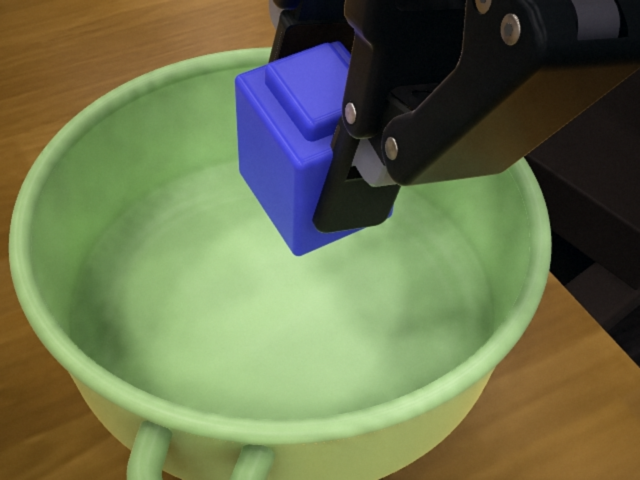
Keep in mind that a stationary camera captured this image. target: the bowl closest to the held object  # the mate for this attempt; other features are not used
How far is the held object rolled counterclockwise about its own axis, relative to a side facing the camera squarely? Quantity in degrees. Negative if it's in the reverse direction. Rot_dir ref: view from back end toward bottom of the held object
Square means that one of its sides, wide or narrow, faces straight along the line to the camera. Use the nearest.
31
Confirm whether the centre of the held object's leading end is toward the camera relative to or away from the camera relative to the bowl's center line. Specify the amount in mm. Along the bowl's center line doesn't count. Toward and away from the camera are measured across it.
Toward, 1.0 mm
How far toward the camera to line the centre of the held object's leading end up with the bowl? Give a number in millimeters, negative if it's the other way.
-1.0
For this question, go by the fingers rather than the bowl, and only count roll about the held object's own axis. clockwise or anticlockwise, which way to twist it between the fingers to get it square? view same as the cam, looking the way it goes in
clockwise
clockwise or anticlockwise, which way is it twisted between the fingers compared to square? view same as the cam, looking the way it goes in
anticlockwise
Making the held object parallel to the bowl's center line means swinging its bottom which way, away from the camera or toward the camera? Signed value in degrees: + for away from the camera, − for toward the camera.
-7
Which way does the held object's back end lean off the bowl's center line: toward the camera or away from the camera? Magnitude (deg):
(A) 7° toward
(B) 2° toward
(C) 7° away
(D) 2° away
A
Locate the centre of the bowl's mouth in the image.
(282, 202)
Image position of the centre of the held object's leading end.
(314, 194)
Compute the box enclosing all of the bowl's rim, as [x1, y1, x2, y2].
[25, 53, 533, 418]
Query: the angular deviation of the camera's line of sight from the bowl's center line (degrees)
45°
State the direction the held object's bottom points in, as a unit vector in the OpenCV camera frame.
[-0.04, 0.59, 0.81]
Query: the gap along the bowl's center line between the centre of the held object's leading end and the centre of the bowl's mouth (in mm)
4.4 mm
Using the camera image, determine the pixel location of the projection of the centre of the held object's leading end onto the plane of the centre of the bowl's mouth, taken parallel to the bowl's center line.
(314, 205)
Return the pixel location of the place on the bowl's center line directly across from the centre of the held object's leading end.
(282, 192)
